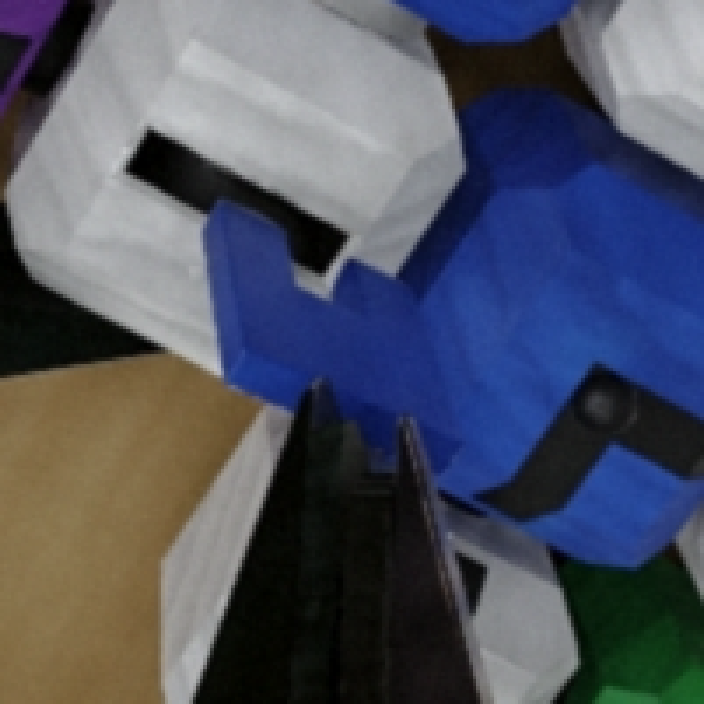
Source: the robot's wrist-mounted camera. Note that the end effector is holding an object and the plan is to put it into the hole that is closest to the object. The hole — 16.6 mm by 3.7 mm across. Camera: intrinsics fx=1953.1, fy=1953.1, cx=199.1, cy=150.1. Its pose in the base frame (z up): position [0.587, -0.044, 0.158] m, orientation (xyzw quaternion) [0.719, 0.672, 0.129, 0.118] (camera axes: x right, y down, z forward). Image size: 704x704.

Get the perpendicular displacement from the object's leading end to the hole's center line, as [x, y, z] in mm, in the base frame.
[-2.7, -4.5, 0.0]
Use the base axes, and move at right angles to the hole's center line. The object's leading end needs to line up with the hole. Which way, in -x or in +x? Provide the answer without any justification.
-x
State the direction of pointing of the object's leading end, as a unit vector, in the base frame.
[-0.10, -0.04, -0.99]
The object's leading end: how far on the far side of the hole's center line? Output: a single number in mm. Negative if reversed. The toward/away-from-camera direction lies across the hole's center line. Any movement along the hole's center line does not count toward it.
3.1
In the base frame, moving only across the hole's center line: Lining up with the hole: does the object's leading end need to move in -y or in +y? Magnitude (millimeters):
-y, 4.5 mm
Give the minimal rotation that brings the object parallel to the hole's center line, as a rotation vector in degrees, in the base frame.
[2, -6, 0]
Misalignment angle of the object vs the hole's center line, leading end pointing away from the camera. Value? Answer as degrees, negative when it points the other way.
-6
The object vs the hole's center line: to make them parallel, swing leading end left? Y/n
No
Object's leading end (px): (303, 242)
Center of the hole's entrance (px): (237, 205)
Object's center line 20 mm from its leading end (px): (340, 394)
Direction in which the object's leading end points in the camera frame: [-0.07, -0.44, 0.90]
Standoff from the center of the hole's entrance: 1.1 mm
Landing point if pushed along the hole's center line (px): (301, 236)
